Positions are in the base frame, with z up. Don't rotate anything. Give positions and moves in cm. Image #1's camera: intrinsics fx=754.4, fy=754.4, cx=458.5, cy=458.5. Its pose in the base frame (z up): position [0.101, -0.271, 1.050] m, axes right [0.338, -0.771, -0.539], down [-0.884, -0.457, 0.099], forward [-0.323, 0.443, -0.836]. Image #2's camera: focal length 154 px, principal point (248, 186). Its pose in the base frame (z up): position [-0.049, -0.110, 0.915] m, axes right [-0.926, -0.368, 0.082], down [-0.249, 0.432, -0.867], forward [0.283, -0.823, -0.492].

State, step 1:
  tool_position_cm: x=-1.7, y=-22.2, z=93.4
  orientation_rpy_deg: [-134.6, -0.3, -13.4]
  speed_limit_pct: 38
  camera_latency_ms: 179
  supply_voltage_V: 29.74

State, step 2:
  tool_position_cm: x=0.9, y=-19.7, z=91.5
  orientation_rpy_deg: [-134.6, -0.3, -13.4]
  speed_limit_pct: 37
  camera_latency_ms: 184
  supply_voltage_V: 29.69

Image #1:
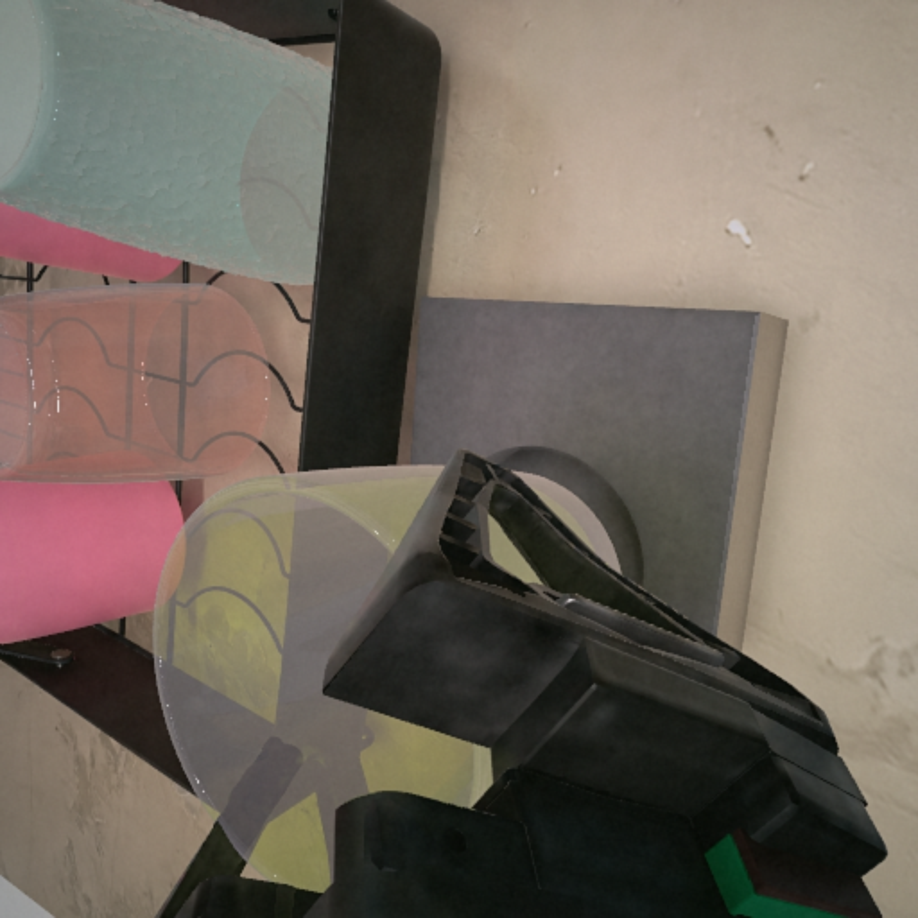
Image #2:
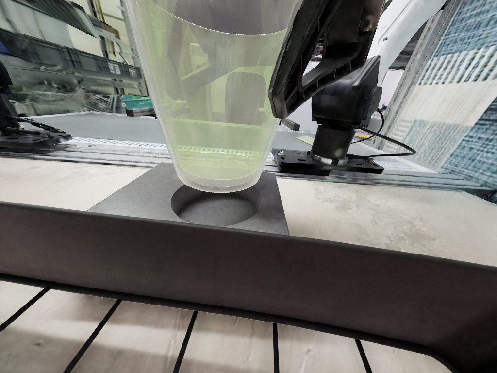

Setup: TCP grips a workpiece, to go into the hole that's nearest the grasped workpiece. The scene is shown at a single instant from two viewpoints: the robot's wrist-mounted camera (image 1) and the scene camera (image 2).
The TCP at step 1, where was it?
x=-1.7, y=-22.2, z=93.4
